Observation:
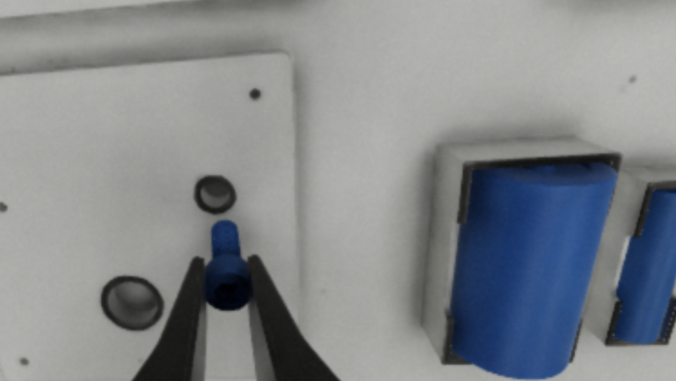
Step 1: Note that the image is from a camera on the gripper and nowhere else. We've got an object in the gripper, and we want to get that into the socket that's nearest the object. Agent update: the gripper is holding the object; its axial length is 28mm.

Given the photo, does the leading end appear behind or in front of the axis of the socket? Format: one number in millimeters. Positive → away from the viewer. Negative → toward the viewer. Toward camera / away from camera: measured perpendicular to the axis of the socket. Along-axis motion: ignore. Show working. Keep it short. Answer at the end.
Leading end at (224, 230), socket at (214, 195)
Gap along the axis ≈ 4.7 mm
Pushed straight in, it lands at (225, 224)
Its miss has a component of 26.2 px away from the viewer
Scale that way ≈ 3.0 px/mm
Offset = 26.2 / 3.0 = 8.7 mm
So: +8.7

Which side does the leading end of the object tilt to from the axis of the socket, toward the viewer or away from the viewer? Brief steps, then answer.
If it were straight, the object would be seen about 24° from end-on
It's seen about 33° from end-on
Its tail end leans 33 - 24 = 9° away from the viewer, so its leading end points toward the viewer
So: toward

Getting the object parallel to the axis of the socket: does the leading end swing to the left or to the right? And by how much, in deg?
7° right

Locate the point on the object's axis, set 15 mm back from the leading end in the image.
(225, 259)

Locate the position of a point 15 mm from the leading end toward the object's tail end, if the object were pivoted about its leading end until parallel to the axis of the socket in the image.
(220, 252)
